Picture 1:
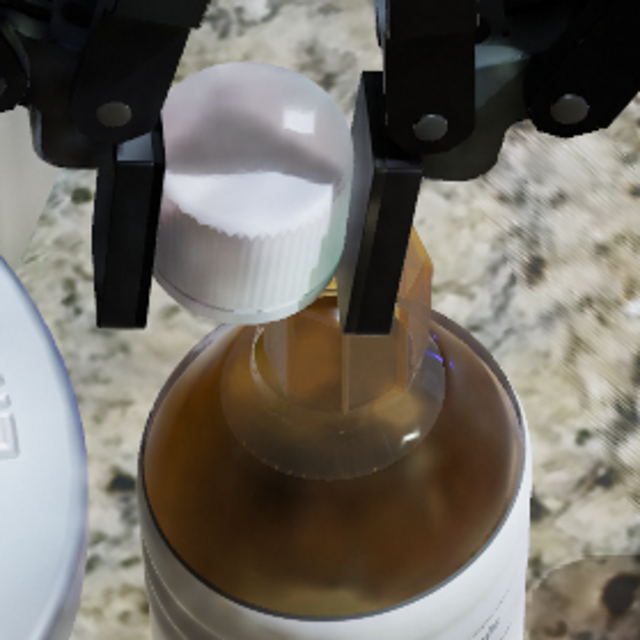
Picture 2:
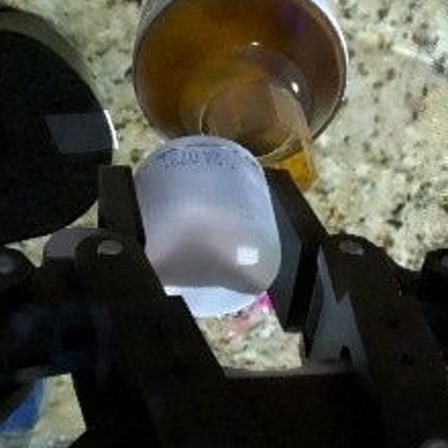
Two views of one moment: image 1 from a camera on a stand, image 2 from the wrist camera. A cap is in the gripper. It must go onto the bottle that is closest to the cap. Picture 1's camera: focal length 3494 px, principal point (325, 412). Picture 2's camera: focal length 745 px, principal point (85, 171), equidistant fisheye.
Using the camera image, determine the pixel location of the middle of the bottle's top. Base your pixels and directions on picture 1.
(347, 262)
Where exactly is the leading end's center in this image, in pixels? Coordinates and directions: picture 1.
(242, 236)
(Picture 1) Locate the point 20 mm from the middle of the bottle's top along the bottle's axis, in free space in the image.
(348, 179)
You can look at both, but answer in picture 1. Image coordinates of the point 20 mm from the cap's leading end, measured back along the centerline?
(247, 162)
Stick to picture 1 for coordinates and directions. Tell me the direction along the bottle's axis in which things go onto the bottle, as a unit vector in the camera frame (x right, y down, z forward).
[0.00, 0.57, 0.82]
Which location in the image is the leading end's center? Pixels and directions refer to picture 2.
(198, 193)
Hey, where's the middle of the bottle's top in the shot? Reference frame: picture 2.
(265, 169)
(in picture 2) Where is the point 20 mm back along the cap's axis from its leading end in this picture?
(204, 253)
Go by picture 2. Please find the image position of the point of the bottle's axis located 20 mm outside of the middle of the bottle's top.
(274, 216)
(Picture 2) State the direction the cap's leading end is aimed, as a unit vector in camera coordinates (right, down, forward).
[0.06, -0.58, 0.81]
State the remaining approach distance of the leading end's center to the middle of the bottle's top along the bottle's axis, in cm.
1.00 cm
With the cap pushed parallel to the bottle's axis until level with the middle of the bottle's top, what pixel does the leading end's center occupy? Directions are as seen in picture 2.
(197, 170)
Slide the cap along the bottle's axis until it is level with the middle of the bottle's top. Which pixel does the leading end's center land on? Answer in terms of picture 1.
(243, 277)
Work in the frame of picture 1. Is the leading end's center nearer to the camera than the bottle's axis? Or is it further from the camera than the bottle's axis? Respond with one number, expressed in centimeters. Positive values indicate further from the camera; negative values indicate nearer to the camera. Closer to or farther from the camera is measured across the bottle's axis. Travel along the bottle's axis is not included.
-0.26
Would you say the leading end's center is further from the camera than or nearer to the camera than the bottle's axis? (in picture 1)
nearer
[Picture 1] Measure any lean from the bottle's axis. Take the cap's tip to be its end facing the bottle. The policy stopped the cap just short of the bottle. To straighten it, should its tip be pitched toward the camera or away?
Its tip should be pitched toward the camera.
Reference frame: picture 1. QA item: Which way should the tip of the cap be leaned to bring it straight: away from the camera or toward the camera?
The tip should be leaned 5° toward the camera.
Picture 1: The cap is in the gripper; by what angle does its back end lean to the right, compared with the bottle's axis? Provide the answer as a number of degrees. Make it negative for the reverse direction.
4
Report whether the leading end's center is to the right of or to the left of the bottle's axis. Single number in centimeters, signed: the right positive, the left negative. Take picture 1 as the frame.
-1.58
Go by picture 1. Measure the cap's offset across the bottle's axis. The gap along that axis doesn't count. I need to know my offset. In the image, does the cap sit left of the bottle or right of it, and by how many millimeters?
Left of it, 15.8 mm
